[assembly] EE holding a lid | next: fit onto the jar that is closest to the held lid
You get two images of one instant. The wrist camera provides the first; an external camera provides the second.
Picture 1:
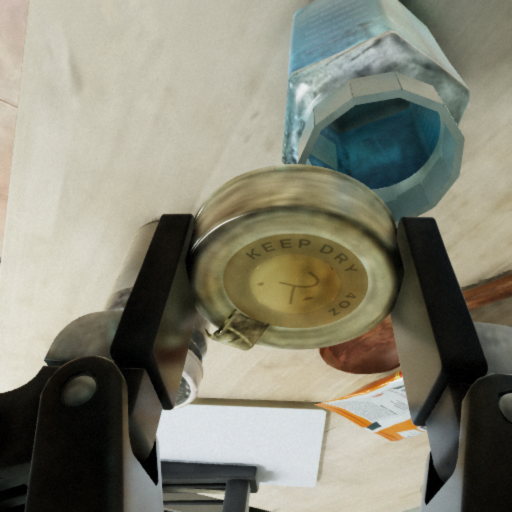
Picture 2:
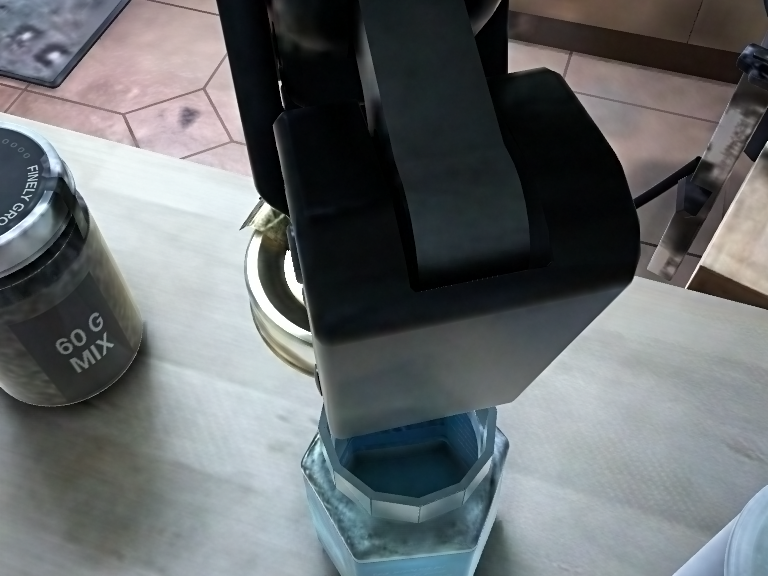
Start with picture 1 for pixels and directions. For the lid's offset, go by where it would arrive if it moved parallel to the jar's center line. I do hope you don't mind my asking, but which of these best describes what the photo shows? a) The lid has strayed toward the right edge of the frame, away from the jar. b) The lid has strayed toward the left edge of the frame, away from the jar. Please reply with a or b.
b
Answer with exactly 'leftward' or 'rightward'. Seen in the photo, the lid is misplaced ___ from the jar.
leftward
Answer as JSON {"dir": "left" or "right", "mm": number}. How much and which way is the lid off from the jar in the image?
{"dir": "left", "mm": 23}
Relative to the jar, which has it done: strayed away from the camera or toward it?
away
